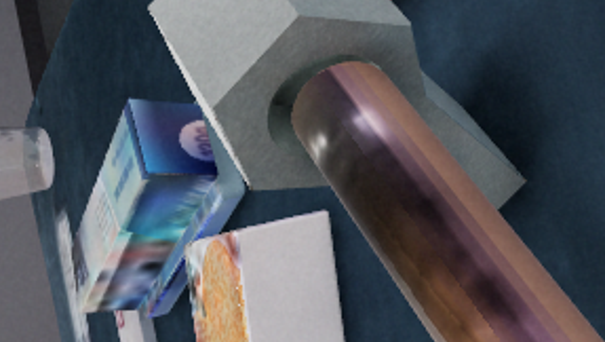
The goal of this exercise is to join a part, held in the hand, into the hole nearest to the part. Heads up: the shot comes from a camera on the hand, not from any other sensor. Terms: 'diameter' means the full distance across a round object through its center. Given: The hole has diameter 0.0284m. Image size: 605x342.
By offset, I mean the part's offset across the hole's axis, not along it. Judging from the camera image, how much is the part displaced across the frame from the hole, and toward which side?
2.5 mm toward the right

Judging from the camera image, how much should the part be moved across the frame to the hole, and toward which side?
2.5 mm toward the left

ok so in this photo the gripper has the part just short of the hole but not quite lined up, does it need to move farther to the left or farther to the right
farther to the left
